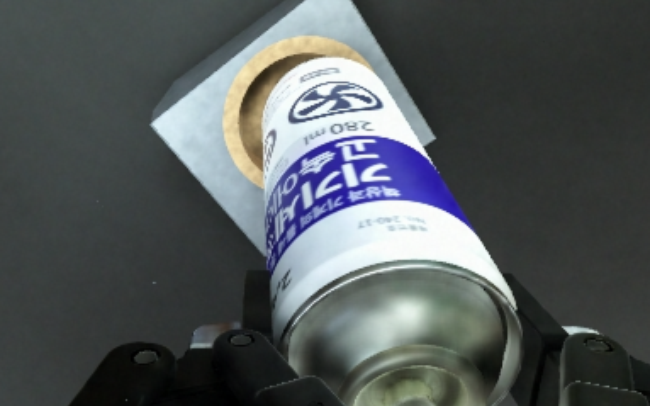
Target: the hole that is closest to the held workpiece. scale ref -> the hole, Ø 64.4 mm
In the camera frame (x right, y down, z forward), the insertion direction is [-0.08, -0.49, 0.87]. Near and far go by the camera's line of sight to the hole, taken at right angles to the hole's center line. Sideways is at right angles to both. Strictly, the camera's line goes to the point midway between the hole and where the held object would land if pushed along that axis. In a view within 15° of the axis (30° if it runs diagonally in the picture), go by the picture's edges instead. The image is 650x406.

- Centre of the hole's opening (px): (305, 122)
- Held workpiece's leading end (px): (326, 120)
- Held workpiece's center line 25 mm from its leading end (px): (332, 140)
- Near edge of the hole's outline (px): (271, 63)
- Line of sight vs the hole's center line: 18°
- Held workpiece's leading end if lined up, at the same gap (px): (307, 127)
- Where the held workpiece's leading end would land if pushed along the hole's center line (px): (323, 114)
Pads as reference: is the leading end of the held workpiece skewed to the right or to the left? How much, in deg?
1° left
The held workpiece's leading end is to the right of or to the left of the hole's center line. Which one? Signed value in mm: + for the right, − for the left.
9.3
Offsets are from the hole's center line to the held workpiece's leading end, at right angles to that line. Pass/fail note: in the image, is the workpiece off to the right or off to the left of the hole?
Off to the right
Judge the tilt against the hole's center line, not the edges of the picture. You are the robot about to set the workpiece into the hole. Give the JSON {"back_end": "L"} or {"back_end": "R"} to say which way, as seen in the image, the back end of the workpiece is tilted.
{"back_end": "L"}
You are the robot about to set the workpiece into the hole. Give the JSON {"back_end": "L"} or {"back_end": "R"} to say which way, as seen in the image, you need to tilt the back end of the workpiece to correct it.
{"back_end": "R"}
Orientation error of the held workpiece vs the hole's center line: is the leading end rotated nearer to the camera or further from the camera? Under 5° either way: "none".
none
